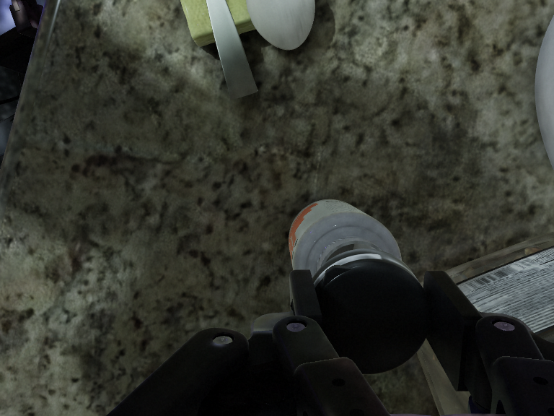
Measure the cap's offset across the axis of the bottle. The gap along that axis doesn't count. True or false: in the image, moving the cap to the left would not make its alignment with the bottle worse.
False

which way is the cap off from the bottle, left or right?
left

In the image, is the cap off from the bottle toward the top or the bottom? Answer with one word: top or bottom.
bottom

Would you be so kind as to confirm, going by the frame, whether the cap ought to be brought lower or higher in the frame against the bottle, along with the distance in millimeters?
Higher, 0.7 mm

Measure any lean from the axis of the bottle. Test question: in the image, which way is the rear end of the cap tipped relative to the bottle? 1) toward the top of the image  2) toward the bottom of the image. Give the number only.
2

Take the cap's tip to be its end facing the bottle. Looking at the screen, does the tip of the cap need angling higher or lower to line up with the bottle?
Lower

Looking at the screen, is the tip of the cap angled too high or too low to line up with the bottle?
Too high
